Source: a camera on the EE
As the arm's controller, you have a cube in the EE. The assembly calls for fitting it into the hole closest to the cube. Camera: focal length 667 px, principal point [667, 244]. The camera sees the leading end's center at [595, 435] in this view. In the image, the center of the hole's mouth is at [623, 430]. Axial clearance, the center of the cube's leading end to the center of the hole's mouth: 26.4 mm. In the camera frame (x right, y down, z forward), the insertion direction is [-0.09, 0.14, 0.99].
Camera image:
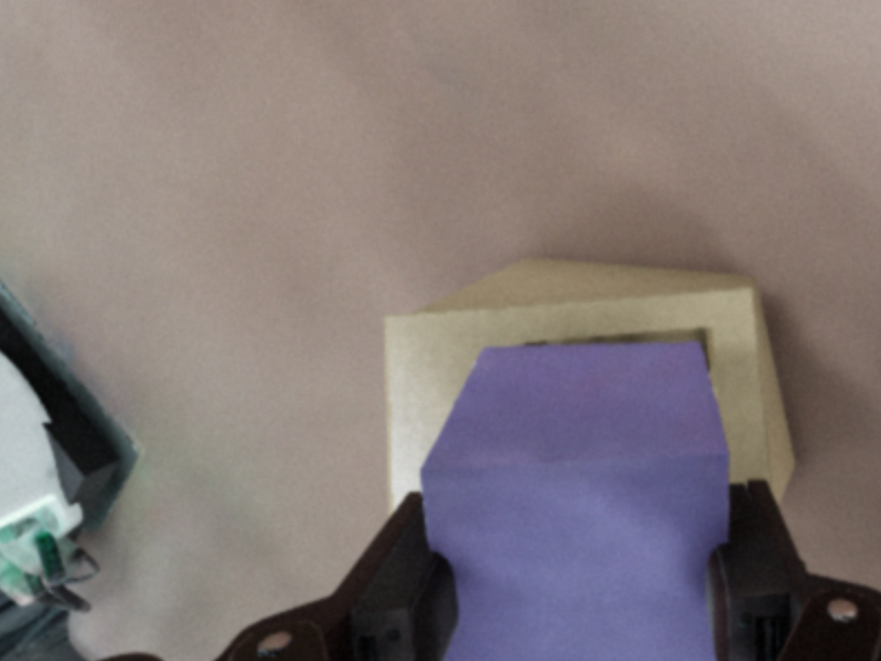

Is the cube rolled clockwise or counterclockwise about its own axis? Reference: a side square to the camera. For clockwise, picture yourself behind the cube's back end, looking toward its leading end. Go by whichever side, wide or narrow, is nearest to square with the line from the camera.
counterclockwise

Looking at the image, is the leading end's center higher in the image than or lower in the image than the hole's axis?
higher

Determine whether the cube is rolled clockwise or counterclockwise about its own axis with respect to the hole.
clockwise

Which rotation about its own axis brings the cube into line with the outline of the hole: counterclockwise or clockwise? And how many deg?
3 deg counterclockwise

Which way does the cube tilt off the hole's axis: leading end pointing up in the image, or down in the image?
up

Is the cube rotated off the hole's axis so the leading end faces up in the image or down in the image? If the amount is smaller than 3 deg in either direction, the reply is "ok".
up

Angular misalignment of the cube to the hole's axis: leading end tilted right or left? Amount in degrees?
1 deg right

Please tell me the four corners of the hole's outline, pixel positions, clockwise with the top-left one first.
[517, 342], [712, 326], [729, 520], [527, 542]

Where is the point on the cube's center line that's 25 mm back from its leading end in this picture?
[591, 489]

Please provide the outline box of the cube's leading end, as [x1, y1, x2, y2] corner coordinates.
[482, 339, 701, 527]

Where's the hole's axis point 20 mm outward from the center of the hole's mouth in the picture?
[624, 439]

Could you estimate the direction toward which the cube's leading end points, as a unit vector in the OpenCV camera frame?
[-0.06, -0.25, 0.97]

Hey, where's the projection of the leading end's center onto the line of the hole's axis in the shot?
[624, 443]

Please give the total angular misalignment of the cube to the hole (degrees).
23
